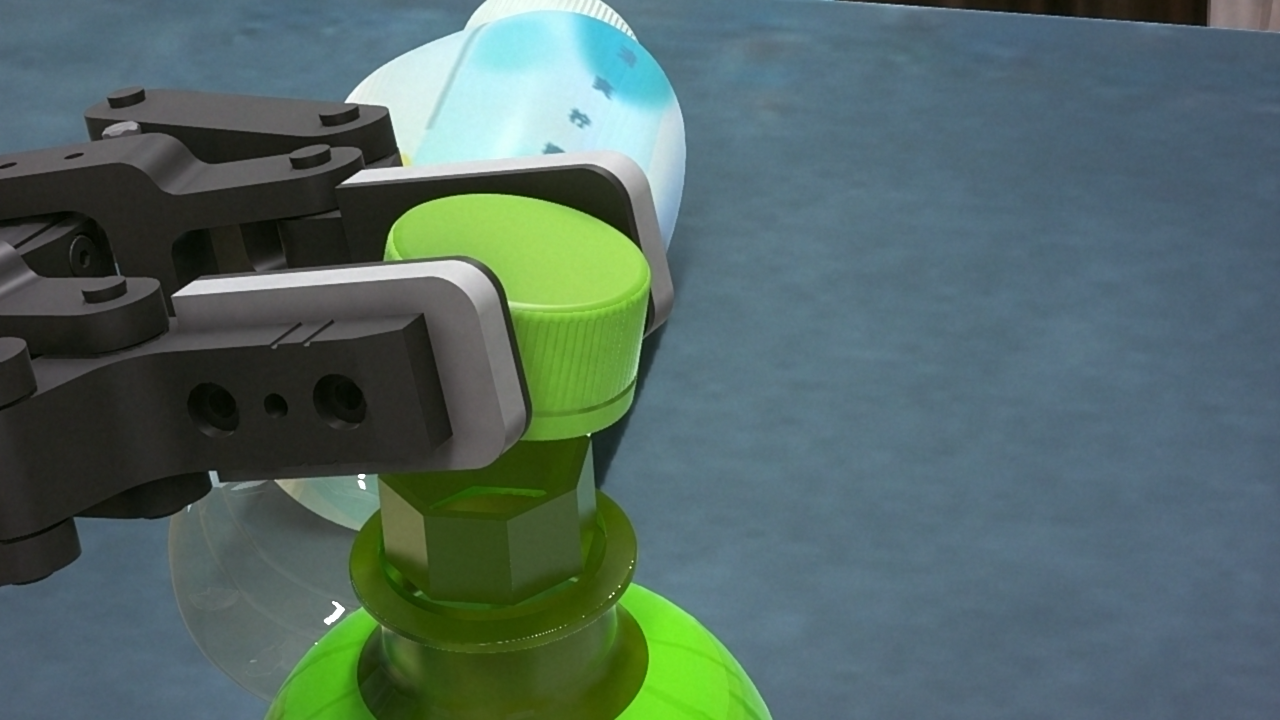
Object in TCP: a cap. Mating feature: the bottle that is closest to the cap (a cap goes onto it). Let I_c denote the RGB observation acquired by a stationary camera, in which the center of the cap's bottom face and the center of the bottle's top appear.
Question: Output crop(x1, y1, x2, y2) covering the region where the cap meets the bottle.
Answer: crop(210, 150, 700, 640)
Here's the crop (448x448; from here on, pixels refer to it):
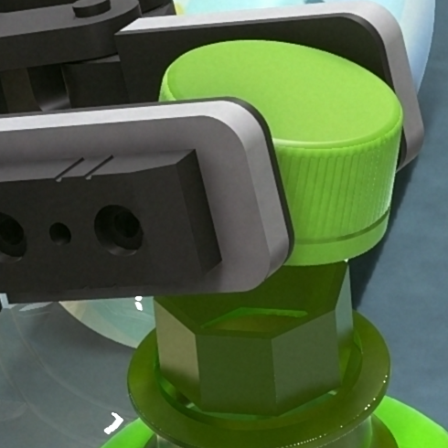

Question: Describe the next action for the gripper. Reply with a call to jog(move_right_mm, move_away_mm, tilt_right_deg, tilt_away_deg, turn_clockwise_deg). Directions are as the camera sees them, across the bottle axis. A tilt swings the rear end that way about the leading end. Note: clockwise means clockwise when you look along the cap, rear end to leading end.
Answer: jog(-2.6, 3.9, -13, -7, 0)
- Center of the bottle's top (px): (250, 281)
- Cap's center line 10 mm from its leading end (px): (277, 133)
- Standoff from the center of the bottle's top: 14.1 mm
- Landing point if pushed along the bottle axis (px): (272, 297)
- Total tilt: 14.9°
